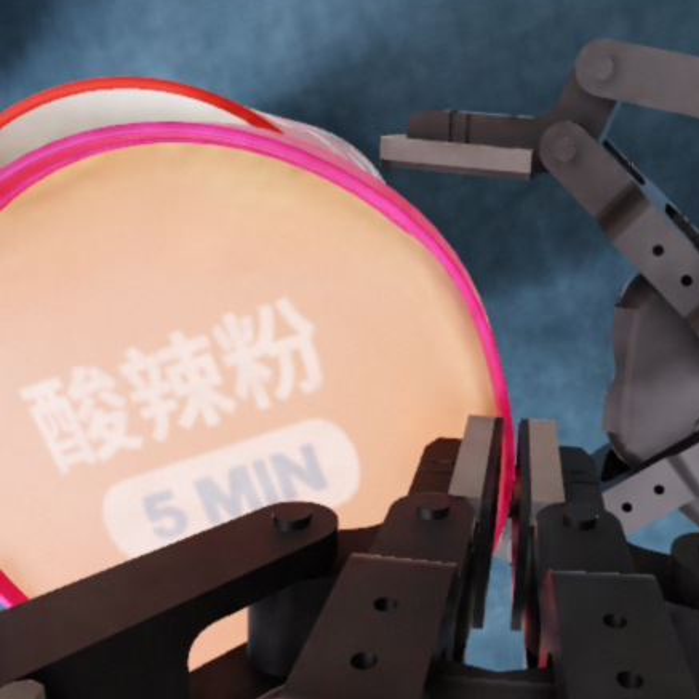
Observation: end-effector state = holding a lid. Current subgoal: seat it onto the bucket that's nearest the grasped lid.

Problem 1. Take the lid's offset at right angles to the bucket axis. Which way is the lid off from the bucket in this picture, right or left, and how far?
Right, 25.5 mm

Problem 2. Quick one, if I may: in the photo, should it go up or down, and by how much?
Up, 13.6 mm
